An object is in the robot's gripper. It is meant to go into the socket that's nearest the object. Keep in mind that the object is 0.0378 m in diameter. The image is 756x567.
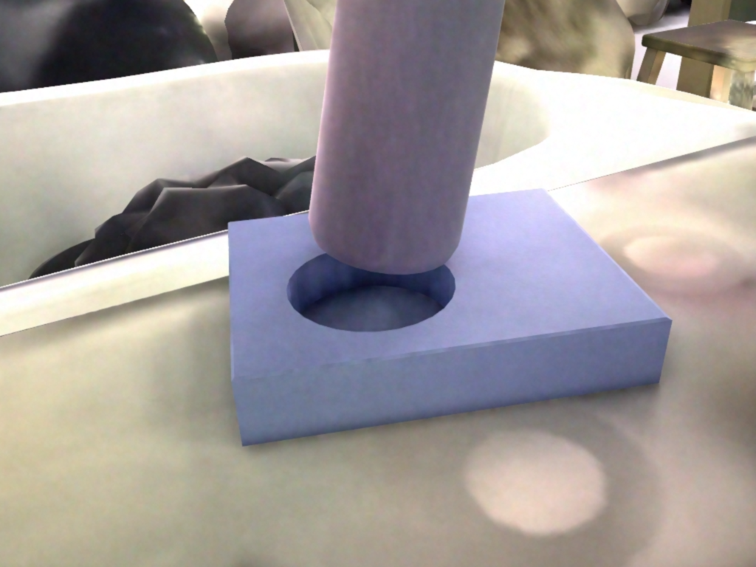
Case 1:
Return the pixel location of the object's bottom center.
(382, 238)

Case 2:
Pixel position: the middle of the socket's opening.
(371, 283)

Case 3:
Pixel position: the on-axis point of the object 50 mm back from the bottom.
(414, 34)

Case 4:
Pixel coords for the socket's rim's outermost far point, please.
(370, 244)

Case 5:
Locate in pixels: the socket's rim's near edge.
(372, 332)

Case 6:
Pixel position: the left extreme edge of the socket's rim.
(286, 287)

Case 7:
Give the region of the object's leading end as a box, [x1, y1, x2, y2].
[310, 206, 453, 276]

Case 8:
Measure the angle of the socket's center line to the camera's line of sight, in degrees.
59 degrees

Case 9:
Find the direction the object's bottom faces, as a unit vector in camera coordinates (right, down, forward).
[-0.13, 0.85, 0.52]

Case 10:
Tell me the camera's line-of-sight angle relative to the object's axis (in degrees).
62 degrees

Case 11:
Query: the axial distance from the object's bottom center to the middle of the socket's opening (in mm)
4.9 mm

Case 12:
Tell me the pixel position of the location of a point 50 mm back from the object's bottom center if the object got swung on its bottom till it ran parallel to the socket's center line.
(376, 32)

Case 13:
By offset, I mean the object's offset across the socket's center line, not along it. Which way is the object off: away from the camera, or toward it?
away

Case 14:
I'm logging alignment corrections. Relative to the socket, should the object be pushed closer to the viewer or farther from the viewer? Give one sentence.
It should be pushed closer to the viewer.

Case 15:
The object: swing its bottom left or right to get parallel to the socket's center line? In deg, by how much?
Right, 10 degrees

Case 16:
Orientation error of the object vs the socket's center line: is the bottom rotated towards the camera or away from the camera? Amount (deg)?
Away, 1 degree
